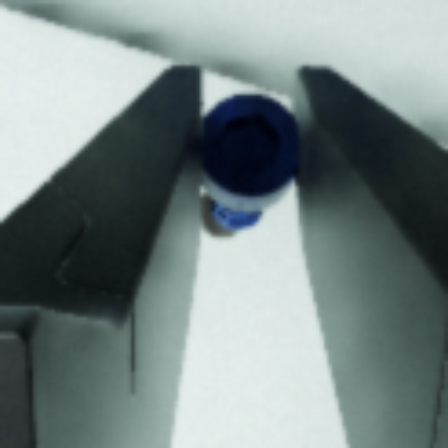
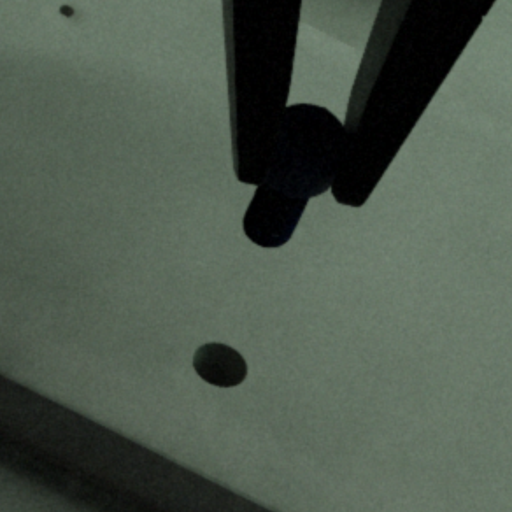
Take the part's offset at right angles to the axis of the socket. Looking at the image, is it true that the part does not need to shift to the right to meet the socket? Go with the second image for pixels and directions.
No
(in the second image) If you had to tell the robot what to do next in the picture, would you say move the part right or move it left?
I'd say move it right.
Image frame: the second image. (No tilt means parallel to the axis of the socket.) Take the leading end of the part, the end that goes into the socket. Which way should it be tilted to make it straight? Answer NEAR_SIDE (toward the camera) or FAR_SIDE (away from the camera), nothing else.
NEAR_SIDE
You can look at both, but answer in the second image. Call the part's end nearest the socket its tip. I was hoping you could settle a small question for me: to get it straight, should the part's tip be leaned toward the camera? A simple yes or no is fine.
Yes
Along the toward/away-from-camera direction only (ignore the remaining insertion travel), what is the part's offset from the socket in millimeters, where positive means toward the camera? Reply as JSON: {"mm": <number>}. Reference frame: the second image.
{"mm": 2.0}
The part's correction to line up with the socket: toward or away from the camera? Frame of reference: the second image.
Away
